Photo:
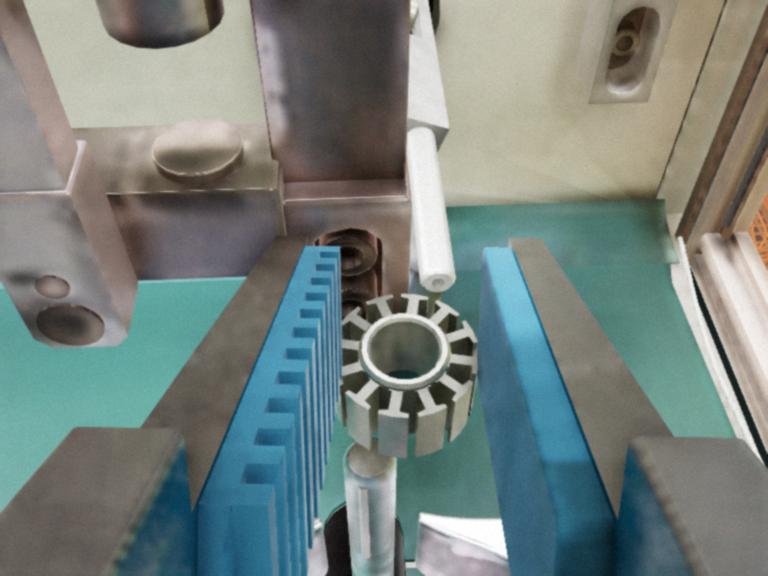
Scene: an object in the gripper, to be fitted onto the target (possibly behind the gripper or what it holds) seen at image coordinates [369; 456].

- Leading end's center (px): (403, 398)
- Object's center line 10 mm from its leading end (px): (404, 354)
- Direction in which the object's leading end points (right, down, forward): [0.00, 0.63, 0.78]
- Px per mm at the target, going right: 7.3
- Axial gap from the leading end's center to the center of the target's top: 11 mm
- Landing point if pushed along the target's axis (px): (401, 443)
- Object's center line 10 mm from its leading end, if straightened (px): (404, 352)

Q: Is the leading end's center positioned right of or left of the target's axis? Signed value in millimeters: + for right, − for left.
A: 4

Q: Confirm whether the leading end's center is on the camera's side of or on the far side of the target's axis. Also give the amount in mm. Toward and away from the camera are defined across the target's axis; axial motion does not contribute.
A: Far side, 2 mm

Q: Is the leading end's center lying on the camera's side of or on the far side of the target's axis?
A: Far side
